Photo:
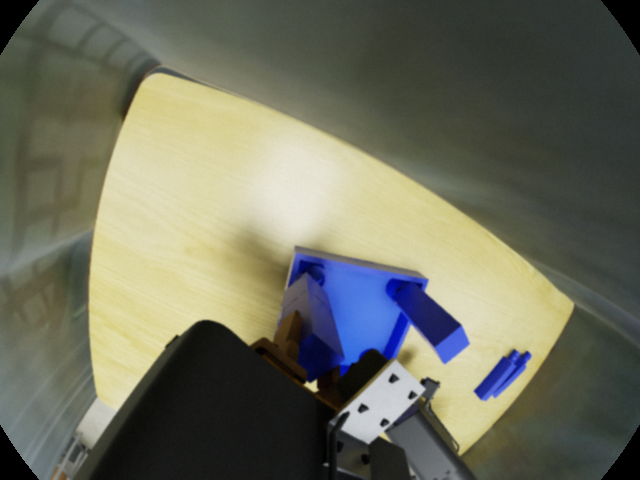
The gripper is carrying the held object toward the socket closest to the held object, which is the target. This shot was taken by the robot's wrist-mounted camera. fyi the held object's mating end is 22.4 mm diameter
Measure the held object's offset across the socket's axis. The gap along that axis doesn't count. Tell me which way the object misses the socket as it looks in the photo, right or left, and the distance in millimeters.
Left, 10 millimeters
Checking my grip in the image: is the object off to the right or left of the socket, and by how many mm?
Left, 10 mm
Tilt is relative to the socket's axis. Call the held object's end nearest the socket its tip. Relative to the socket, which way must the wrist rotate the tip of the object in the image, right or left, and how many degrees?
Left, 2 degrees
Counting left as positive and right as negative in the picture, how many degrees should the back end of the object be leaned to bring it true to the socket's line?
-2°
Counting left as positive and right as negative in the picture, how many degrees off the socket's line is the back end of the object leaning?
2°
